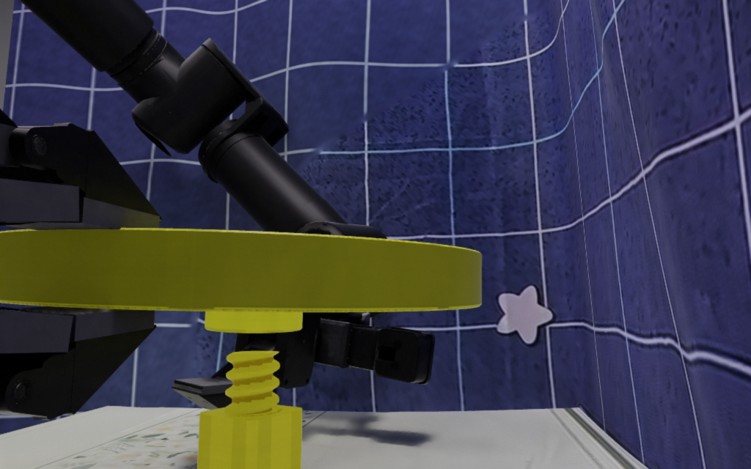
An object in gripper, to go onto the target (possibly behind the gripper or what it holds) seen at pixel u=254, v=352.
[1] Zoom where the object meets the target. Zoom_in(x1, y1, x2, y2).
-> zoom_in(190, 220, 340, 370)
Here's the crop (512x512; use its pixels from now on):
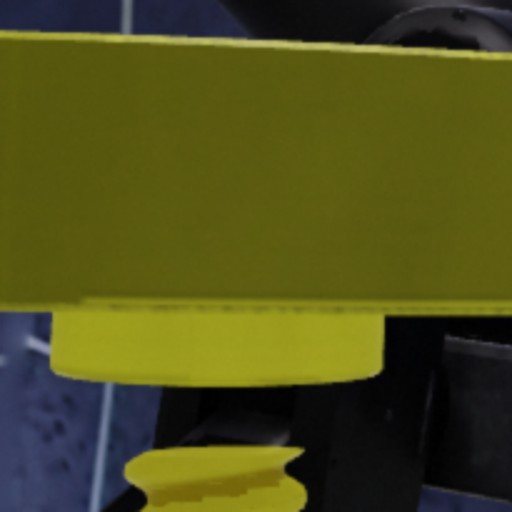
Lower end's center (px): [219, 371]
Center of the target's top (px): [218, 451]
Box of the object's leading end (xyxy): [49, 357, 382, 386]
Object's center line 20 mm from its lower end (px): [225, 213]
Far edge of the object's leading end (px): [219, 357]
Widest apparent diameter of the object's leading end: 332 px
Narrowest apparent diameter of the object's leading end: 29 px
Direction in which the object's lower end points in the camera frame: [-0.02, 1.00, -0.09]
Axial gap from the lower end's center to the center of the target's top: 9.6 mm
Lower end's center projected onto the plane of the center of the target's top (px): [217, 447]
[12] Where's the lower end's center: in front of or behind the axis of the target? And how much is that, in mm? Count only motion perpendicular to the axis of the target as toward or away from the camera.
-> Can't tell exactly from this view: probably between 6.0 mm in front and 12.0 mm behind. A closer look or another angle would help.
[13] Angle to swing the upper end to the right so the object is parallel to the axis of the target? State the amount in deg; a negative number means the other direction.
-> -1
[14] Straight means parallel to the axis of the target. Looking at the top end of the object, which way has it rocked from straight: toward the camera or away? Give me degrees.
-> Toward the camera, 4°
